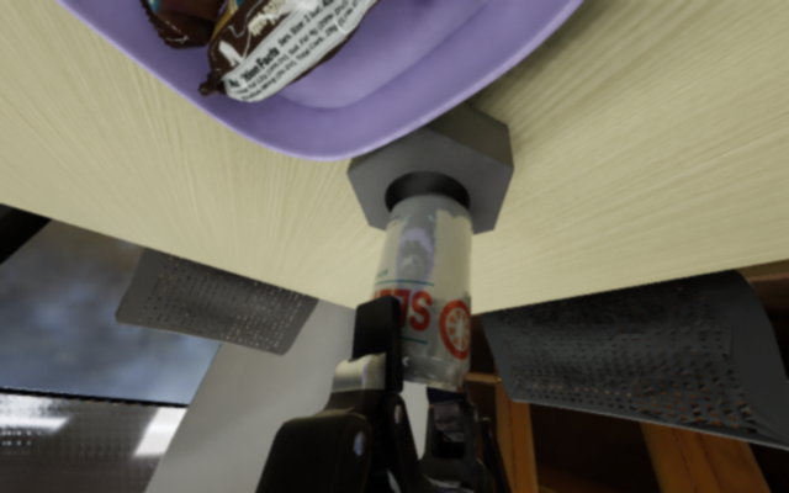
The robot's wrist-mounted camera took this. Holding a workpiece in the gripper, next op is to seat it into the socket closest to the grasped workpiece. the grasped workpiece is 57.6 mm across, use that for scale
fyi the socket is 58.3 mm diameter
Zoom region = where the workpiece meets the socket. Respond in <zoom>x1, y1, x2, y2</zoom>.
<zoom>250, 80, 610, 440</zoom>
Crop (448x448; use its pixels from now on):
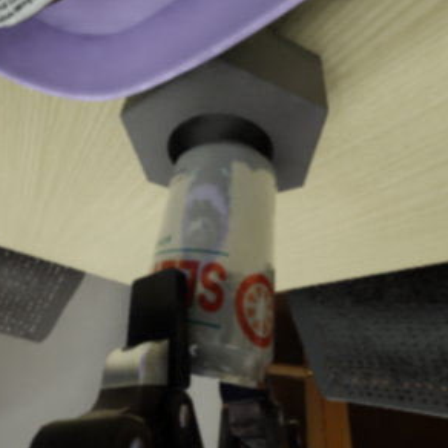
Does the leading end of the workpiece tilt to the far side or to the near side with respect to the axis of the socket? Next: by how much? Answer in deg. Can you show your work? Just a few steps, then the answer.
If it were straight, the workpiece would be seen about 51° from end-on
It's seen about 52° from end-on
Its back end leans 52 - 51 = 1° to the far side, so its leading end points to the near side
Answer: Near side, 1°
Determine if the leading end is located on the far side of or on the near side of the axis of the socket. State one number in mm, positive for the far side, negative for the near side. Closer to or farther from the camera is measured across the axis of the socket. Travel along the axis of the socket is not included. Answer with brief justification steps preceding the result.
Leading end at [225, 167], socket at [218, 154]
Gap along the axis ≈ 2.1 mm
Pushed straight in, it lands at [225, 164]
Its miss has a component of 9.2 px to the far side
Scale that way ≈ 1.15 px/mm
Offset = 9.2 / 1.15 = 8.0 mm
Answer: 8.0
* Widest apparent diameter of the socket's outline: 106 px
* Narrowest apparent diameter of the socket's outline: 71 px
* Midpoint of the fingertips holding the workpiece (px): [200, 289]
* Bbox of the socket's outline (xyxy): [167, 113, 272, 185]
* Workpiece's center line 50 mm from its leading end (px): [214, 247]
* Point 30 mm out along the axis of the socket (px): [213, 199]
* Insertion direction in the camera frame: [0.16, -0.85, 0.50]
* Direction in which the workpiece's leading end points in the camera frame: [0.18, -0.86, 0.48]
